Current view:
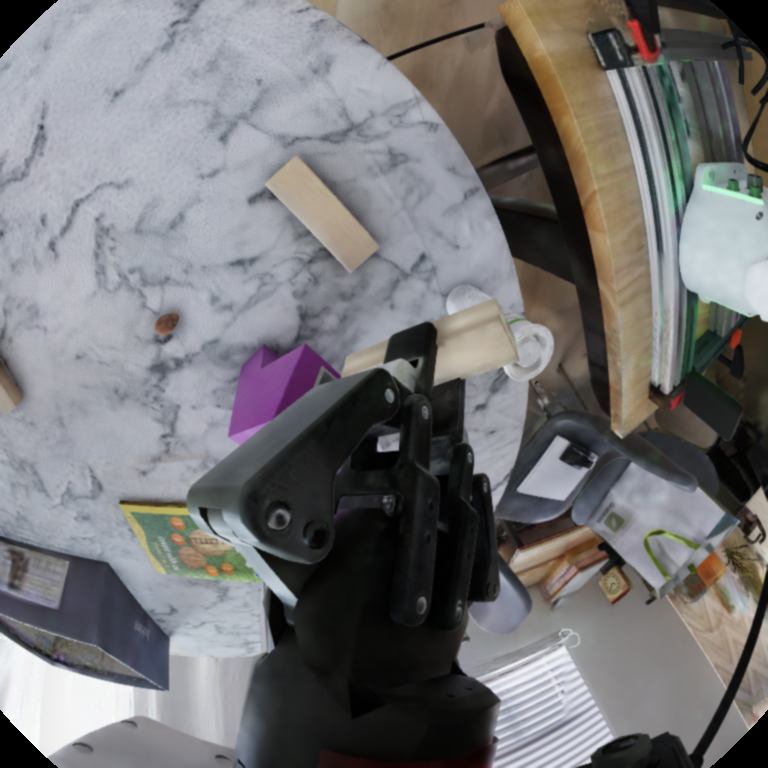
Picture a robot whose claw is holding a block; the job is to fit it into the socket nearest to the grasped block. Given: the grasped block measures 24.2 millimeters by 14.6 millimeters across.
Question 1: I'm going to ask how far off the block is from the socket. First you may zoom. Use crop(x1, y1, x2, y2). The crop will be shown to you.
crop(290, 200, 580, 490)
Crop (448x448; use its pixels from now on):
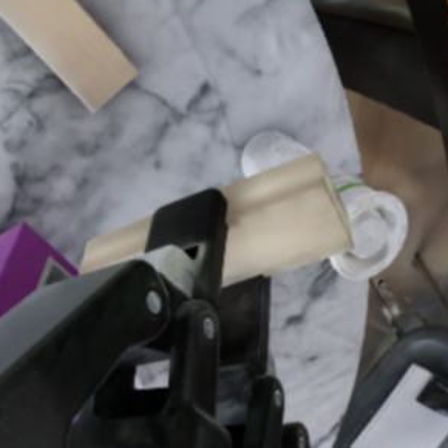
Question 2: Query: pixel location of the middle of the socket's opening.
(73, 308)
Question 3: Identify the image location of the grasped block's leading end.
(105, 281)
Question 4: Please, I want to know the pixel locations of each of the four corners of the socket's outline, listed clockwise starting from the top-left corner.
(52, 263), (105, 310), (94, 352), (36, 306)
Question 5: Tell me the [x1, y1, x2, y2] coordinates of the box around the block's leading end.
[77, 240, 130, 321]
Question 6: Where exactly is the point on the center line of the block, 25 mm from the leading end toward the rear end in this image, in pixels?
(173, 257)
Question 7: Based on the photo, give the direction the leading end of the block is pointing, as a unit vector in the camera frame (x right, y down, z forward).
[-0.83, 0.28, 0.49]
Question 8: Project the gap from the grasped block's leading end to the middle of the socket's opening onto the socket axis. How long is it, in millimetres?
19 mm
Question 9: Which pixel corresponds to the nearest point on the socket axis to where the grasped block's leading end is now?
(115, 293)
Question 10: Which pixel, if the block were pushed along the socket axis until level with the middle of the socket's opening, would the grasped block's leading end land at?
(64, 297)
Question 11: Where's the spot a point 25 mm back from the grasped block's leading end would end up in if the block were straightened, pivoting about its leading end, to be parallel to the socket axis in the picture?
(170, 256)
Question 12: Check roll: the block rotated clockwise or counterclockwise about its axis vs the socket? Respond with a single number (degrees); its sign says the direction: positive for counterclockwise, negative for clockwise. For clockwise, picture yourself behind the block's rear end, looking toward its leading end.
2
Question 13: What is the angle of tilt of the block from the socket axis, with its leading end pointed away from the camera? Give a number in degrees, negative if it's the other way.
-4
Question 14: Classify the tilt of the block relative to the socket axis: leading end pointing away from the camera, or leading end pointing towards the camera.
towards
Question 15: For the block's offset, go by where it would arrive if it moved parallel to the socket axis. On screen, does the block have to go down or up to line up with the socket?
Down
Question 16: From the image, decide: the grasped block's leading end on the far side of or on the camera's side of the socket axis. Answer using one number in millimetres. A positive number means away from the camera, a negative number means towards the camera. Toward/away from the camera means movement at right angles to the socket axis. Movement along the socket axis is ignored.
-2
